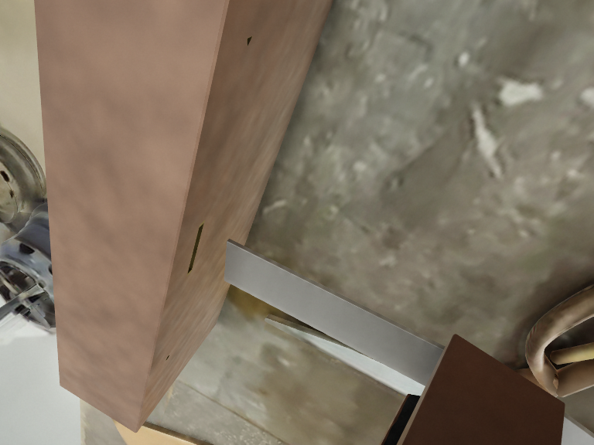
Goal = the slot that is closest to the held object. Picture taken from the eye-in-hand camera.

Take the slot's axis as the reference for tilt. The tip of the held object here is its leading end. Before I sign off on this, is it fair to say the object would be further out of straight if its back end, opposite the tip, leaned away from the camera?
No
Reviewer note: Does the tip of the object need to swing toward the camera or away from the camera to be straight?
The tip needs to swing 7° toward the camera.
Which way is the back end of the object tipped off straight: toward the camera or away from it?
The back end is tipped toward the camera.
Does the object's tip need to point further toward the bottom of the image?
No
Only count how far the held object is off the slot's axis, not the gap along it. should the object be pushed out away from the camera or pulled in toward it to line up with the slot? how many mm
pulled in toward the camera, 5 mm
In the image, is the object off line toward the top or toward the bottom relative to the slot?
Toward the top
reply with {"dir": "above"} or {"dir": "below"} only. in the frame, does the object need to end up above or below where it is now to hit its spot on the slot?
{"dir": "below"}
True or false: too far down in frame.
False
